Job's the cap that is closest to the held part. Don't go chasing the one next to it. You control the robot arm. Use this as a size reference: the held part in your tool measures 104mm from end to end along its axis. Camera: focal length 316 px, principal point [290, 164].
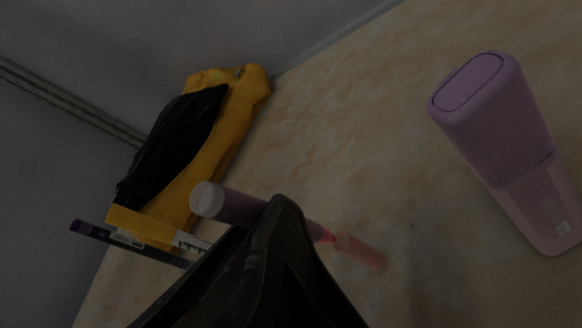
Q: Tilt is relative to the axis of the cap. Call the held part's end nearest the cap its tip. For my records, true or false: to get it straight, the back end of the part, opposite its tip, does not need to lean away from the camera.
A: False
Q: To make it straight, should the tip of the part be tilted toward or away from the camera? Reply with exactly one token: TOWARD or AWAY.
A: TOWARD
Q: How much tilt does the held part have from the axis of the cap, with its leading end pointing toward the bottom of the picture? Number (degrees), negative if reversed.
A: -5
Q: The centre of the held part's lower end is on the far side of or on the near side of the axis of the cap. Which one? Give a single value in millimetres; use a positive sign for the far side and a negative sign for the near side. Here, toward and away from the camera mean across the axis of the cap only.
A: 1.9
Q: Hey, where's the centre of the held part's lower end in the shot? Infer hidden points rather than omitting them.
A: [333, 239]
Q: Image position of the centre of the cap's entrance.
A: [340, 241]
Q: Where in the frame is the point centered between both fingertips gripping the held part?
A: [257, 204]
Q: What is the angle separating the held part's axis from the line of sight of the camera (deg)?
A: 24
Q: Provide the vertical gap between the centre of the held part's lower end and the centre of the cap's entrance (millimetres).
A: 3.7
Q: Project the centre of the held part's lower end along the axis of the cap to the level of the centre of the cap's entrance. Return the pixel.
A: [337, 241]
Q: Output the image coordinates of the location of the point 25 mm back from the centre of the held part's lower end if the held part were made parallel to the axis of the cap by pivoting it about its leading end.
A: [305, 223]
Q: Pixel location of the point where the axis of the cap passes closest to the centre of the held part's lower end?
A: [336, 239]
